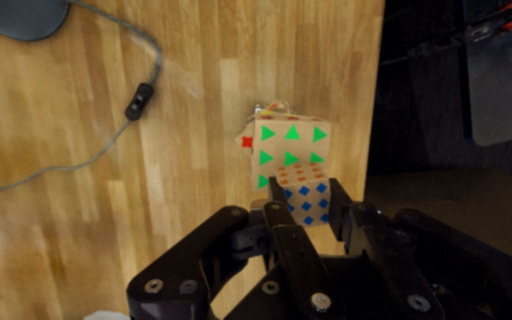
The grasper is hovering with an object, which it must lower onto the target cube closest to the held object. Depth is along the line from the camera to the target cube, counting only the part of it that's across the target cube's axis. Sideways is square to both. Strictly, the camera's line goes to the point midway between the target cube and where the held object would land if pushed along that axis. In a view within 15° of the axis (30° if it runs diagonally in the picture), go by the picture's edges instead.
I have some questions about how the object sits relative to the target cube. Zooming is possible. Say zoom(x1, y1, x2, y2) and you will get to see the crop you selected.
zoom(200, 70, 380, 250)
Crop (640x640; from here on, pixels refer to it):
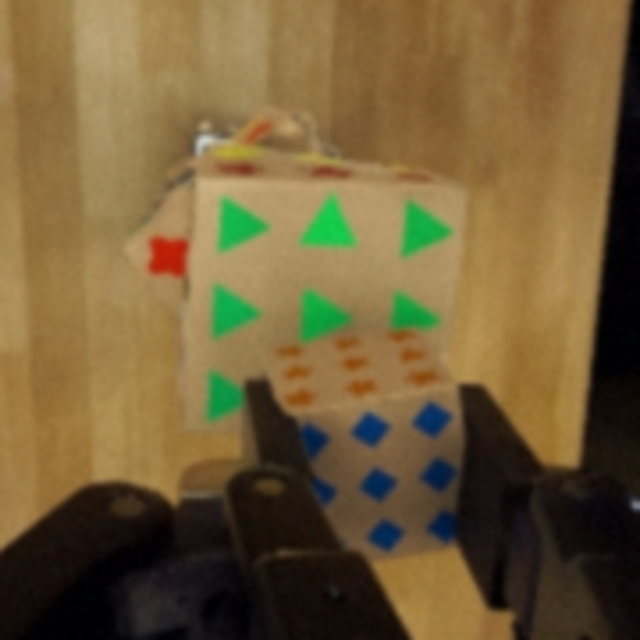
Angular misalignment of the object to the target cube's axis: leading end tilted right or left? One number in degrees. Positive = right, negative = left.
0
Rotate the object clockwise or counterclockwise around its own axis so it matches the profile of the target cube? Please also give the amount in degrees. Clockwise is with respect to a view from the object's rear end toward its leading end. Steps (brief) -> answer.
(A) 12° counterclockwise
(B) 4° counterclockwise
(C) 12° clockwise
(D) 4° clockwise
Across its leading end, its midline runs from (272, 417) to (426, 394)
Matched to the target cube, that would run from (272, 402) to (426, 409)
So it's rolled about 12° counterclockwise
=> C
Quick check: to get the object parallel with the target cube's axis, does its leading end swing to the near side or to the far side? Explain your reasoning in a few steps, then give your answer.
If it were straight, the object would be seen about 22° from end-on
It's seen about 26° from end-on
Its rear end leans 26 - 22 = 4° to the far side, so its leading end points to the near side
=> far side
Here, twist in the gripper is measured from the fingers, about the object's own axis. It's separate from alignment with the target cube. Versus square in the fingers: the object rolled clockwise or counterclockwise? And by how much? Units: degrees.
counterclockwise, 11°
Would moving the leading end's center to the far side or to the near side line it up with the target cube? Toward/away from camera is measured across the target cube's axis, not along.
near side
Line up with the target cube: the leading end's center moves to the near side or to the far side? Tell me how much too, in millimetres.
near side, 14.2 mm
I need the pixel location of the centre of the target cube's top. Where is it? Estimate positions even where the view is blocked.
(320, 315)
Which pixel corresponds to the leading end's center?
(349, 406)
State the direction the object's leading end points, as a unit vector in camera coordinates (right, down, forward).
[-0.01, -0.33, 0.94]
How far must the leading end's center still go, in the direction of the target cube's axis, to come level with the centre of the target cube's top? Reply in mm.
Can't tell exactly at this size: probably 11 to 32 mm. A closer look would help.
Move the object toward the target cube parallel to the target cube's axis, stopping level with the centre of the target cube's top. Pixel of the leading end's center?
(339, 378)
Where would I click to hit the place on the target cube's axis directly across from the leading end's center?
(329, 338)
